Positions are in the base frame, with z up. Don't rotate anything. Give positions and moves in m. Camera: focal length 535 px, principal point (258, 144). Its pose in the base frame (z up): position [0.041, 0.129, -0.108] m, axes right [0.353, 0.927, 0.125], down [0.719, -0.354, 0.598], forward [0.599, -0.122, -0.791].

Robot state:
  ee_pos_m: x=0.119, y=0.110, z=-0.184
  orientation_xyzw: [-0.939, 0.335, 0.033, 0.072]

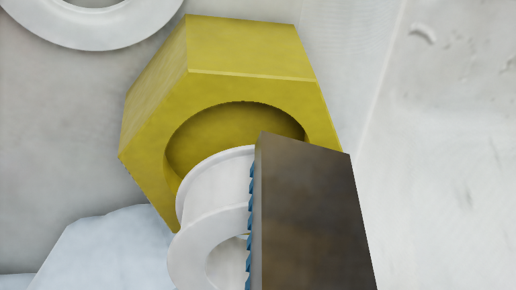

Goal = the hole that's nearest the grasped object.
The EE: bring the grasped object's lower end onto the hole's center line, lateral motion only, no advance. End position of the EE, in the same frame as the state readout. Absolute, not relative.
x=0.124, y=0.105, z=-0.184
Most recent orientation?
[-0.939, 0.335, 0.033, 0.072]
